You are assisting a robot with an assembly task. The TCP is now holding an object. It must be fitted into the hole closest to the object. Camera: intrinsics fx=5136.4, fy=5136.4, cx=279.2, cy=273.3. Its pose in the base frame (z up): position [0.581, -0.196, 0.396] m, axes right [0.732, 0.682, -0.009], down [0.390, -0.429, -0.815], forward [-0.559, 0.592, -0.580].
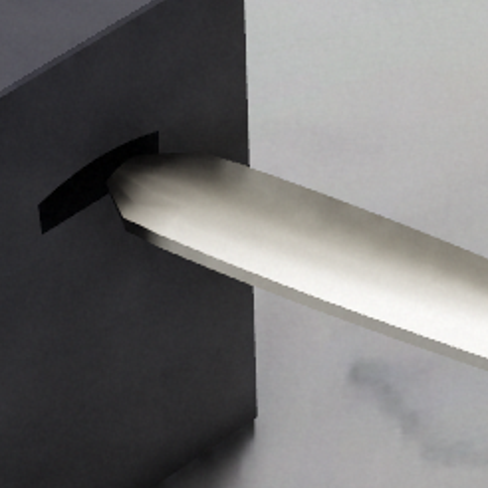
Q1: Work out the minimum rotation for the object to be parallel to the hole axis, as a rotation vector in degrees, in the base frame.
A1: [0, -1, -9]
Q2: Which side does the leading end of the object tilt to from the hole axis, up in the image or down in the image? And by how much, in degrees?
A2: down, 6.1°
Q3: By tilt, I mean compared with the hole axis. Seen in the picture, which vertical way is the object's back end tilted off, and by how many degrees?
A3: Up, 6.1°
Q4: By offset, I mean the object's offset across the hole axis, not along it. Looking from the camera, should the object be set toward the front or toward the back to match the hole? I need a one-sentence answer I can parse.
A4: It should be set toward the back.
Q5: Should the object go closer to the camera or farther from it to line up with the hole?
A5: Farther
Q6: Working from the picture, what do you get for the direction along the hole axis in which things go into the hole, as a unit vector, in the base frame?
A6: [-1.00, 0.00, 0.00]
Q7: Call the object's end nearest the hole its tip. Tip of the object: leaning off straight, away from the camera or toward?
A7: Toward
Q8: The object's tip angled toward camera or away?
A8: toward
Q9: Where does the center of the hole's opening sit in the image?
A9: (99, 177)
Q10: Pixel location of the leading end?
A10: (121, 172)
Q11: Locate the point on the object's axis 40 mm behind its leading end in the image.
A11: (407, 282)
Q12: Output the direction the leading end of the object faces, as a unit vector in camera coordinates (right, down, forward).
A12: [-0.83, -0.32, 0.45]
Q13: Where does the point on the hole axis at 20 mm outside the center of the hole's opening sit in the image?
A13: (221, 243)
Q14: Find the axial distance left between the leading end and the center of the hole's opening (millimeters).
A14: 3.6 mm
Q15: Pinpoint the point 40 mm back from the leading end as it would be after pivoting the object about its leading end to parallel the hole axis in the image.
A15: (372, 305)
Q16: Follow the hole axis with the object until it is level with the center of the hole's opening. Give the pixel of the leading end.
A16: (99, 161)
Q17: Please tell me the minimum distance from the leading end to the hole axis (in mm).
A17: 2.4 mm
